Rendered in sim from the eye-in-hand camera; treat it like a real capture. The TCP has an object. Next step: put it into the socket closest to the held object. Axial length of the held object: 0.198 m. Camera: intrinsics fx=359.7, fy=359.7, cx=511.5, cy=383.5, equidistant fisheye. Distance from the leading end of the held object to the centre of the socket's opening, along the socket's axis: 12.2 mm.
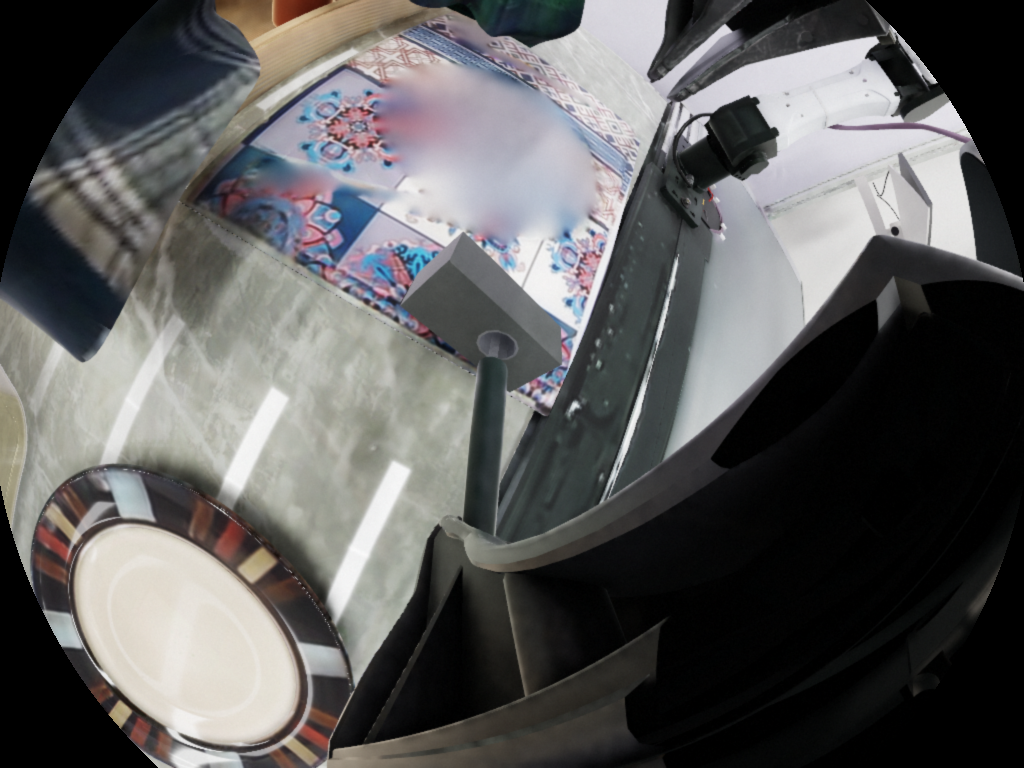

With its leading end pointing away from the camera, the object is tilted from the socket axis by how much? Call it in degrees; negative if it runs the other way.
8

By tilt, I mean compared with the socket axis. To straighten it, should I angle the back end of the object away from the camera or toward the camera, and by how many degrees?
Away from the camera, 8 degrees

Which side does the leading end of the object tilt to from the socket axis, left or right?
Left

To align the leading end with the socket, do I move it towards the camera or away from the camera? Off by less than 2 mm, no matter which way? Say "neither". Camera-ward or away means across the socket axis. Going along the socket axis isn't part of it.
neither

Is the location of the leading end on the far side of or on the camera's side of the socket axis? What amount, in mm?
0.5 mm to the camera's side

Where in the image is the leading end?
[493, 363]

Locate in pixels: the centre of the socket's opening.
[497, 345]

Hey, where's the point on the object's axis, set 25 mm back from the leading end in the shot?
[489, 402]

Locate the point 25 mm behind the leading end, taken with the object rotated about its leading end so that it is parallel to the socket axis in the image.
[486, 407]

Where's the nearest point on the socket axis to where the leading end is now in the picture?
[494, 364]

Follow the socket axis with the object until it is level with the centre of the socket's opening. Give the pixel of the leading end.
[496, 344]
